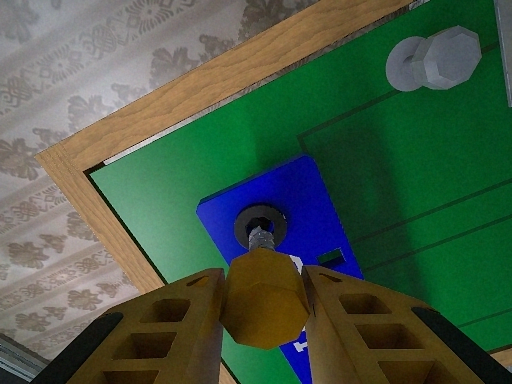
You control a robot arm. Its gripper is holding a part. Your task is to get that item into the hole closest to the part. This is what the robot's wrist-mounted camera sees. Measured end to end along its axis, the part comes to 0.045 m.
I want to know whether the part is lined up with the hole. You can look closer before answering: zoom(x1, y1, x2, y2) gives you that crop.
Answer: zoom(210, 190, 320, 300)
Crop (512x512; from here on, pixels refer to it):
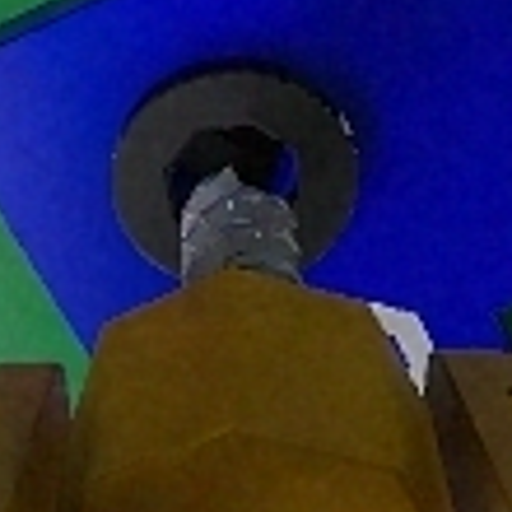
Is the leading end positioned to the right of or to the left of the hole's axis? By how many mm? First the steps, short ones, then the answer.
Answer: Leading end at (238, 211), hole at (234, 185)
Gap along the axis ≈ 5.6 mm
Pushed straight in, it lands at (236, 181)
Its miss has a component of 2.6 px to the right
Scale that way ≈ 10.34 px/mm
Offset = 2.6 / 10.34 = 0.3 mm
=> Right, 0.3 mm
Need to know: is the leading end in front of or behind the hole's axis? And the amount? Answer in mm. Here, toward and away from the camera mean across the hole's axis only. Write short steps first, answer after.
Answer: Leading end at (238, 211), hole at (234, 185)
Gap along the axis ≈ 5.6 mm
Pushed straight in, it lands at (236, 181)
Its miss has a component of 3.3 px toward the viewer
Scale that way ≈ 9.15 px/mm
Offset = 3.3 / 9.15 = 0.4 mm
=> In front, 0.4 mm
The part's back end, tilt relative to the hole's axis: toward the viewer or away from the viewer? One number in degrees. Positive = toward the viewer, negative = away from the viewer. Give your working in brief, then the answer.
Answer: Leading end at (238, 211)
30 mm back along its center line: (246, 431)
If it were straight, that would be at (246, 426)
The difference has a component of 5.4 px away from the viewer
At about 11.56 px/mm, that's 5.4 / 11.56 = 0.5 mm
Its back end leans asin(0.5 / 30) = 1° that way, so its leading end points toward the viewer
=> -1
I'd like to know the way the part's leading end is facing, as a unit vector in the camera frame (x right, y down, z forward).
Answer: [0.00, -0.37, 0.93]
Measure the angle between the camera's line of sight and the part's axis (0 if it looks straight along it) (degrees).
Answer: 31°
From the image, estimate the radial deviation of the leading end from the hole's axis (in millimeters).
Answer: 0.4 mm
